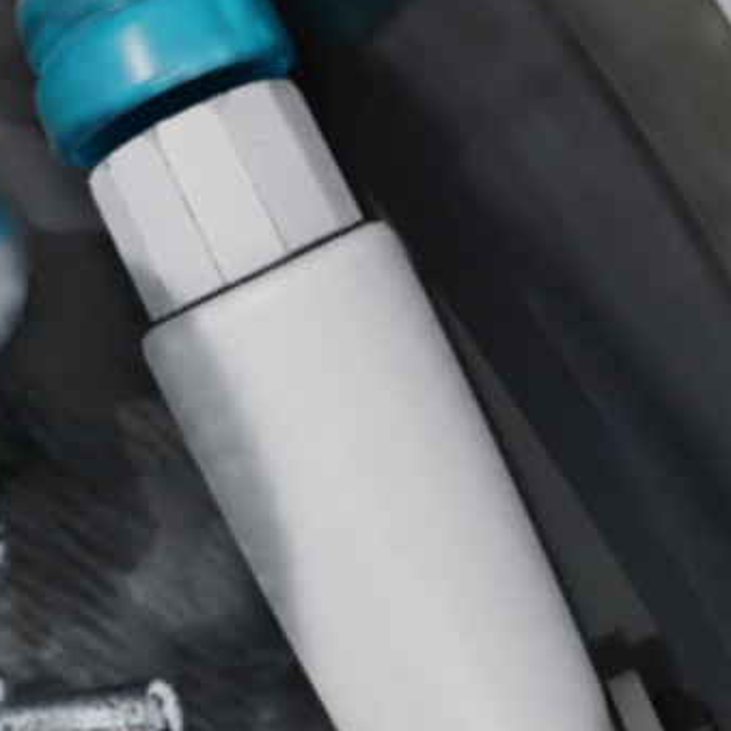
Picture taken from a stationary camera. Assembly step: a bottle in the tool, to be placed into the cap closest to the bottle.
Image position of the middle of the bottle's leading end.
(191, 133)
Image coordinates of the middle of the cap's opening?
(180, 113)
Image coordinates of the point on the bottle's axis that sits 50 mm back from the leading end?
(341, 441)
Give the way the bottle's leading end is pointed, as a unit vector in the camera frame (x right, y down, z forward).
[-0.44, -0.89, 0.11]
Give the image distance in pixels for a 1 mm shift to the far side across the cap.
1.4
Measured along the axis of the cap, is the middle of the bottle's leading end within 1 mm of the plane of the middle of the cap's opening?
No
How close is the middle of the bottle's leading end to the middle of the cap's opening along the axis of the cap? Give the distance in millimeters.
3.9 mm
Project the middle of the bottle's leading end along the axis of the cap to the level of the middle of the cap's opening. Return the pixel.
(180, 110)
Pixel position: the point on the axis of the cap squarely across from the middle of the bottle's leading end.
(191, 136)
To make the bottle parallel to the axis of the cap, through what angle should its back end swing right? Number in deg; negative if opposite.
-0.9
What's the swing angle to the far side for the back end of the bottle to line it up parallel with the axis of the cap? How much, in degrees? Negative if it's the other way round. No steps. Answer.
0.5
